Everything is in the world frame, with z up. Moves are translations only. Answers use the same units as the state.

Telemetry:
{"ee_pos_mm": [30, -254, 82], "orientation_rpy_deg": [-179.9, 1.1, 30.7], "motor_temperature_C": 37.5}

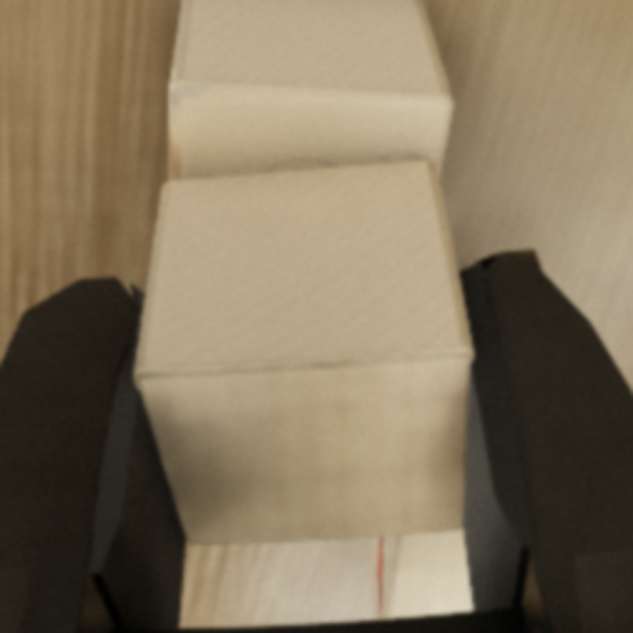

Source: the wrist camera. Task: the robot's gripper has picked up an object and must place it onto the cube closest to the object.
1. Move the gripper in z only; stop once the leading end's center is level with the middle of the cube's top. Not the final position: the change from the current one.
[0, 0, -1]
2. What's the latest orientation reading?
[-179.9, 1.1, 30.7]
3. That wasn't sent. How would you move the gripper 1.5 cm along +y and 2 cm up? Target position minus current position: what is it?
[0, 15, 20]
